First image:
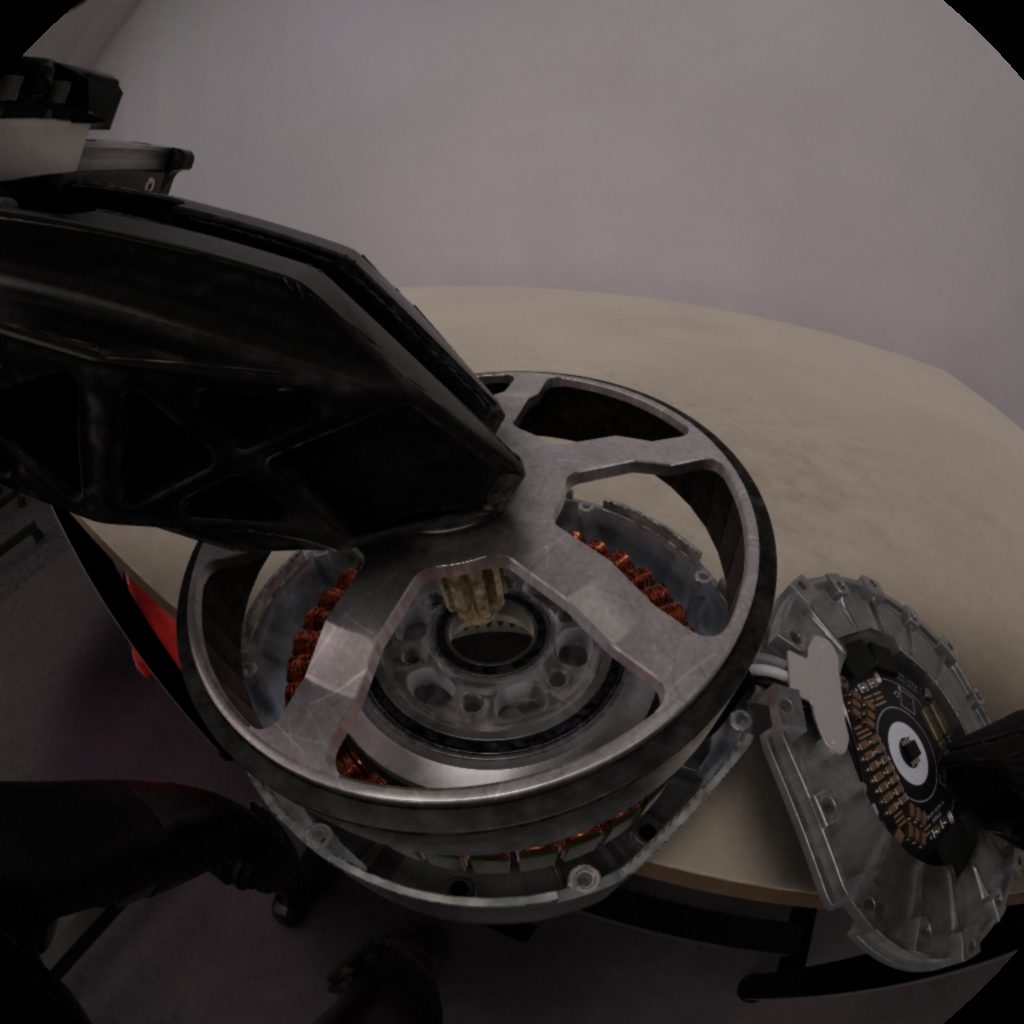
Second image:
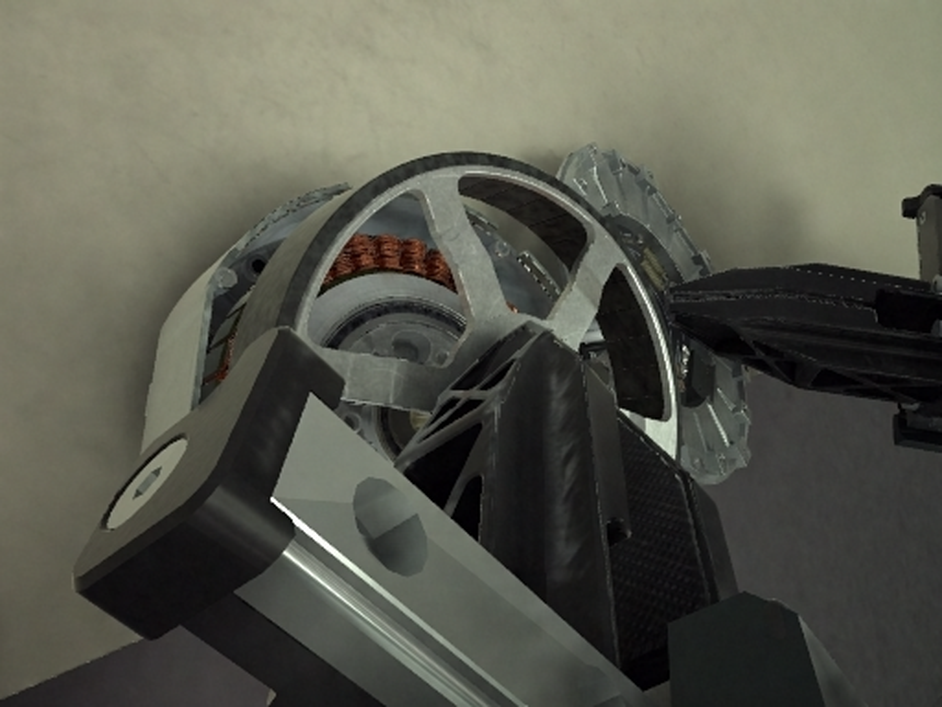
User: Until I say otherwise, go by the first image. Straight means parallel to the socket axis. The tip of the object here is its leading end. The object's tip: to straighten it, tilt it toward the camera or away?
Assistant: Toward, by 6°.

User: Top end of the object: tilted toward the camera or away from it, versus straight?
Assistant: Toward

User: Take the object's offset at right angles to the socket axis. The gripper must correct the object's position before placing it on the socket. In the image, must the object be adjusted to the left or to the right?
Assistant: To the right

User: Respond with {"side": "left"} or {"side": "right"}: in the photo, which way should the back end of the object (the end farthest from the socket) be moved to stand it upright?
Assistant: {"side": "right"}

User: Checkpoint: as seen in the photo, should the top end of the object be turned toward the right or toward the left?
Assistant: right

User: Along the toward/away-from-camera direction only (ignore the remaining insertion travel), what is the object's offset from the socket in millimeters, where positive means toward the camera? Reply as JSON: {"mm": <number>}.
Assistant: {"mm": -1.8}

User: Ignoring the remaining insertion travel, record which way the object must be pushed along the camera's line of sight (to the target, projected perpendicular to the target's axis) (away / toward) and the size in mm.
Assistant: Toward, 1.8 mm
